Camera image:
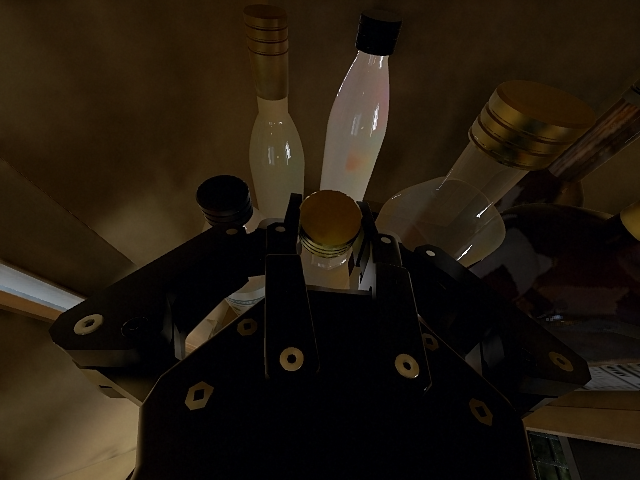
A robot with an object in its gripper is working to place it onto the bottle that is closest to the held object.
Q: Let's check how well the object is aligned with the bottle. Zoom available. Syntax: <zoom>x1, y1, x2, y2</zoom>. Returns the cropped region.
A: <zoom>260, 190, 370, 300</zoom>
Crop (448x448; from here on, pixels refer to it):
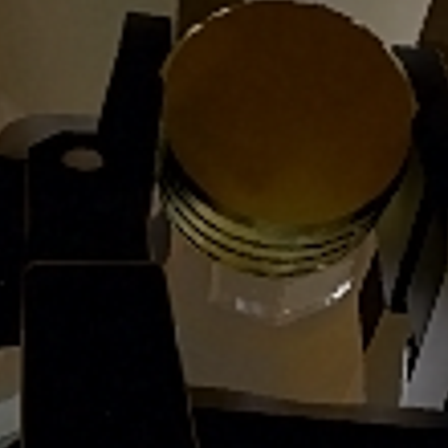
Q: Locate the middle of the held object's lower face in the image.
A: [272, 165]
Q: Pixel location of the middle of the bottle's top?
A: [280, 196]
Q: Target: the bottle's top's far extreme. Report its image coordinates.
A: [296, 114]
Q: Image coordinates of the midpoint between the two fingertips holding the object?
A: [273, 89]
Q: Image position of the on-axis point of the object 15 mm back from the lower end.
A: [286, 116]
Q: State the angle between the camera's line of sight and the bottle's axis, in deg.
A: 34.9°
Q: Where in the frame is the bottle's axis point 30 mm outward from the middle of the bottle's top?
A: [310, 59]
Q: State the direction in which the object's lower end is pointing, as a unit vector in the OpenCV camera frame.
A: [-0.09, 0.38, 0.92]
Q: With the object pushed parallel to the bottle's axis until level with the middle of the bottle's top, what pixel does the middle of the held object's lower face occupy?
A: [267, 190]
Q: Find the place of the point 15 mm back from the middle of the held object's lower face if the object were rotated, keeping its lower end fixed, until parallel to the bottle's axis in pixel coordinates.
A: [284, 98]
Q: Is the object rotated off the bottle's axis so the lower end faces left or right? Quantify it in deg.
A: left, 2.4°
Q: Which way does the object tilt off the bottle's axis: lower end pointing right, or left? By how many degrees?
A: left, 2.4°
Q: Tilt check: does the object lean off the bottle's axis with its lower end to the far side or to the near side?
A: far side
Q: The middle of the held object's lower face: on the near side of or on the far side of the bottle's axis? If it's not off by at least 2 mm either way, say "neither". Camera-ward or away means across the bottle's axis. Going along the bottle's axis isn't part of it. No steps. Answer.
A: neither
